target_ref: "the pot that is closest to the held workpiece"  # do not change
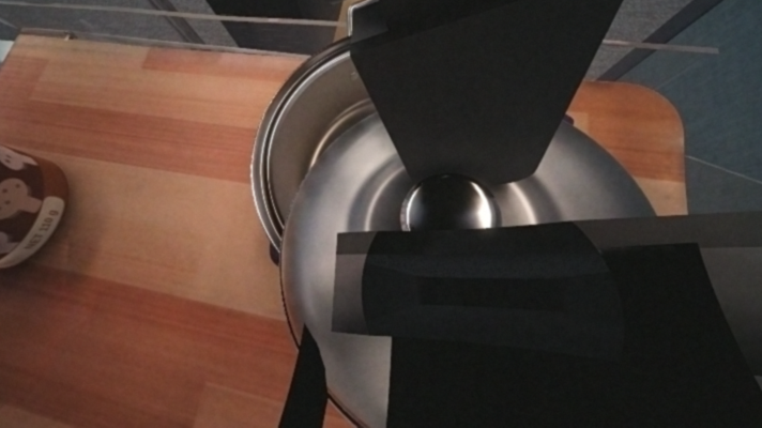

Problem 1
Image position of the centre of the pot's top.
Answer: [397, 153]
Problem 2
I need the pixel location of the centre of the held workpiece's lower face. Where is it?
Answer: [442, 240]
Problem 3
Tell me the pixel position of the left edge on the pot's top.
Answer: [257, 158]
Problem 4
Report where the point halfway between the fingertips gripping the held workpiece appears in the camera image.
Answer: [475, 215]
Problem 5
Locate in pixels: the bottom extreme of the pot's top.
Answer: [402, 311]
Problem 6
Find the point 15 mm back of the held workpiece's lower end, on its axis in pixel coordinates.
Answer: [446, 225]
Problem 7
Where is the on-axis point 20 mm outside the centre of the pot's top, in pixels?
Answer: [400, 121]
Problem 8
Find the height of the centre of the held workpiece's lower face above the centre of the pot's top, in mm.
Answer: 10.9
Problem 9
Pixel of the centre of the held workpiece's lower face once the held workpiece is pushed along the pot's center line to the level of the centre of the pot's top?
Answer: [434, 242]
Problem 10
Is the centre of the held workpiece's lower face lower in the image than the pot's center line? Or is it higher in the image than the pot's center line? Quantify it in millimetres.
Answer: 28.8 mm lower
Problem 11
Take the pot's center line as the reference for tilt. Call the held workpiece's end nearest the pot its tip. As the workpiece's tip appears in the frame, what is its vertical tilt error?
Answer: Tip tilted down
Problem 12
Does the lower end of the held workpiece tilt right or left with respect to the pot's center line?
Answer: Right
